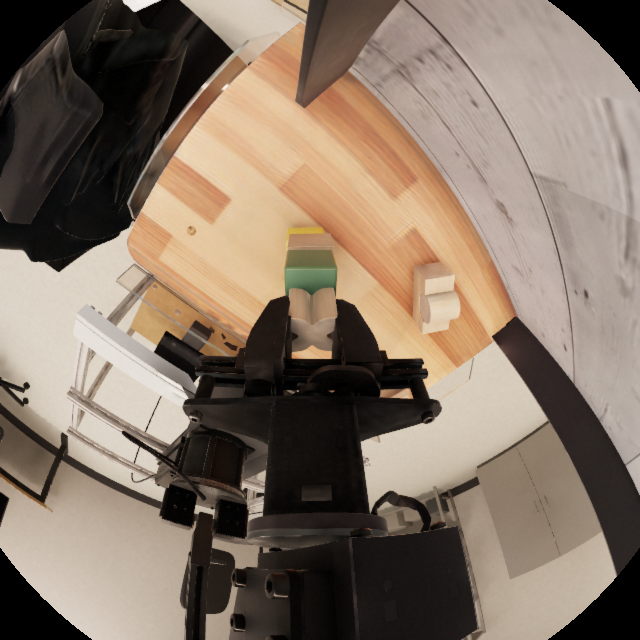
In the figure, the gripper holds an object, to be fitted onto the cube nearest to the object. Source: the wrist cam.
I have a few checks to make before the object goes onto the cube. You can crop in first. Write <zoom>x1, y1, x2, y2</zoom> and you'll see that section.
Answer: <zoom>260, 270, 360, 370</zoom>
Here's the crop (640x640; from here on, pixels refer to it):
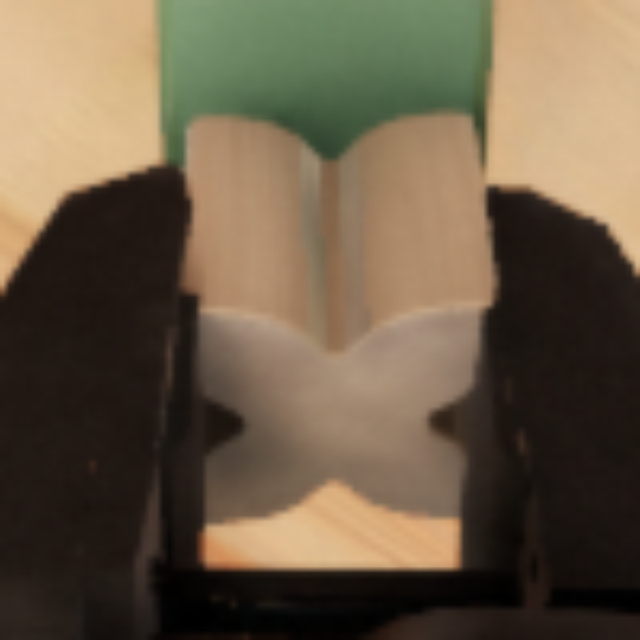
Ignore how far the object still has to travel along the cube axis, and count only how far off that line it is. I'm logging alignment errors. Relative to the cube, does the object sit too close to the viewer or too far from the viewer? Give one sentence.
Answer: It sits too far from the viewer.
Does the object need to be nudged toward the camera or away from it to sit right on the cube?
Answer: Toward it
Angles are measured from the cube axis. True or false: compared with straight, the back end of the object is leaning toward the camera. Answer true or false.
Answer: false
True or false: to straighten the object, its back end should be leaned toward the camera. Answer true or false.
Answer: true
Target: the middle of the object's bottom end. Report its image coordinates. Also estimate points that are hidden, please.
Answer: (328, 221)
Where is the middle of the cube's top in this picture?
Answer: (325, 136)
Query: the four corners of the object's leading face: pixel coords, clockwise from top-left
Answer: (180, 113), (475, 108), (462, 319), (196, 324)
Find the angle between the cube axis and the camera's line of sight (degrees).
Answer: 29°
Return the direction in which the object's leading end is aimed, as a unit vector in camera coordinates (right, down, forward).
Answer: [-0.04, -0.68, 0.73]
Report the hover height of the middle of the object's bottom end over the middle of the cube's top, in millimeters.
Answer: 2.5 mm
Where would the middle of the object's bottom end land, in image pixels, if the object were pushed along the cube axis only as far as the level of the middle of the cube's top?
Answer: (327, 207)
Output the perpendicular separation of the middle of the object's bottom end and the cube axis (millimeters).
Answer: 7.2 mm
